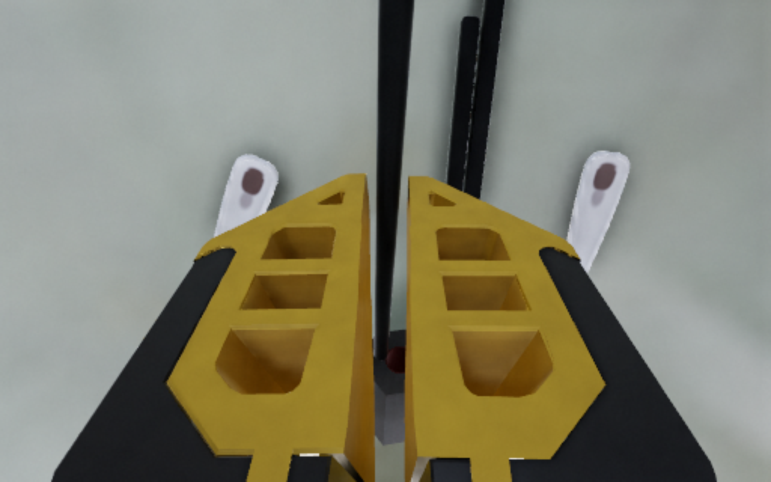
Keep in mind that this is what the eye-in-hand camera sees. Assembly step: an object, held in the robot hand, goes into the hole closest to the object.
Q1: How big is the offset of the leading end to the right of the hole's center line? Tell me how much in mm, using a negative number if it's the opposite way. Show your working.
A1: Leading end at [380, 356], hole at [400, 359]
Gap along the axis ≈ 1.4 mm
Pushed straight in, it lands at [380, 358]
Its miss has a component of 19.4 px to the left
Scale that way ≈ 3.06 px/mm
Offset = 19.4 / 3.06 = 6.3 mm
Final answer: -6.3
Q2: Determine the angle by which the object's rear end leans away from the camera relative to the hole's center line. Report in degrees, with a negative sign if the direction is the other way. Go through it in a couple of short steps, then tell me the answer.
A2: Leading end at [380, 356]
50 mm back along its center line: [386, 236]
If it were straight, that would be at [385, 251]
The difference has a component of 15.6 px further from the camera
At about 2.92 px/mm, that's 15.6 / 2.92 = 5.3 mm
Its rear end leans asin(5.3 / 50) = 6° that way, so its leading end points nearer to the camera
Final answer: +6
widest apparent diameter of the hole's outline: 27 px
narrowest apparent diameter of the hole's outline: 25 px
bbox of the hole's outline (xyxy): [386, 347, 413, 372]
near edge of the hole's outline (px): [399, 372]
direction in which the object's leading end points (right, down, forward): [-0.03, 0.77, 0.63]
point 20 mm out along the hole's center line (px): [403, 325]
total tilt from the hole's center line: 6°
